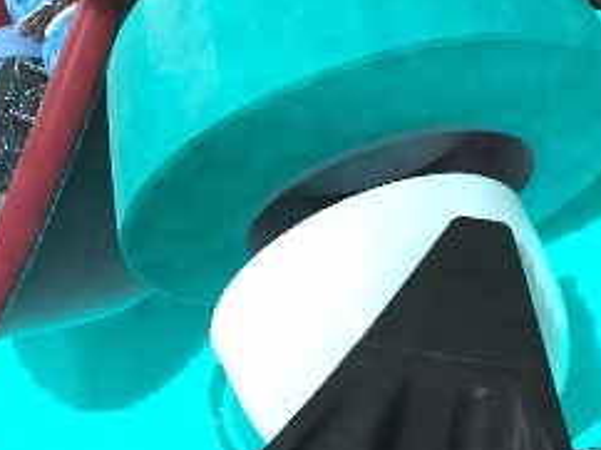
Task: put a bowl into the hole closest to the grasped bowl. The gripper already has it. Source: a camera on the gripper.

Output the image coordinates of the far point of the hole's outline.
(404, 258)
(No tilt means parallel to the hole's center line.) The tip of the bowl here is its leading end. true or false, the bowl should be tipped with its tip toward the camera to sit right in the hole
true
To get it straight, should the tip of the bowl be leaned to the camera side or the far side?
Lean it 13° to the camera side.
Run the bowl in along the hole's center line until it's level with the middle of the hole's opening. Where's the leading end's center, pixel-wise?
(350, 207)
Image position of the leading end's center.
(376, 293)
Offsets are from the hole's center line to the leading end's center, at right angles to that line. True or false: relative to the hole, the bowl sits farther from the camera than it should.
False
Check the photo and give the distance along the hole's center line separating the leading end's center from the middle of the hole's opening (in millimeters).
23.7 mm
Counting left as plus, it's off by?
10.8 mm
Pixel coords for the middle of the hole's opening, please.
(394, 215)
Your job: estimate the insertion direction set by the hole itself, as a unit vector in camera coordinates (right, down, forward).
[-0.27, -0.84, 0.47]
